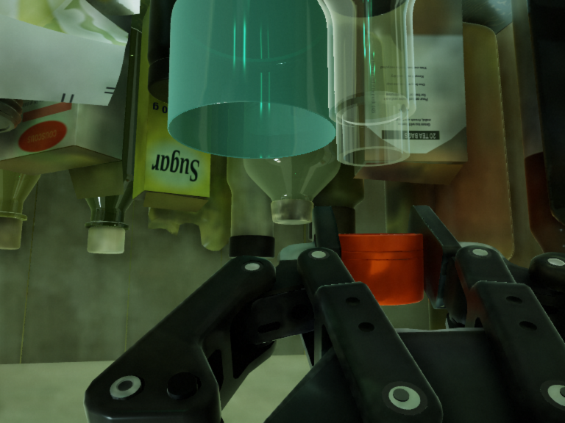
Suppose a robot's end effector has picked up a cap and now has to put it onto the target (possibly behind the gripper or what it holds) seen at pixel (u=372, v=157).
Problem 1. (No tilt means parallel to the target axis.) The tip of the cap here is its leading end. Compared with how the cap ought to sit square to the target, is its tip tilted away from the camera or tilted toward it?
Toward it
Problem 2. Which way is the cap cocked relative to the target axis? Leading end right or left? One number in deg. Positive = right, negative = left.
0
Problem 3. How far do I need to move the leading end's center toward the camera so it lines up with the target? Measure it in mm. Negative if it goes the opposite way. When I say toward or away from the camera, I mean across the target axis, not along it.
-0.3
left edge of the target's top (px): (336, 159)
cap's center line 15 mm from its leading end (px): (376, 276)
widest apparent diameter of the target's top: 73 px
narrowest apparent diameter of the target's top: 20 px
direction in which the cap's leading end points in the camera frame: [-0.01, -1.00, 0.04]
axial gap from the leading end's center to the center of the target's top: 28.2 mm
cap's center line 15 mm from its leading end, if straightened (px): (377, 277)
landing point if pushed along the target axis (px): (373, 156)
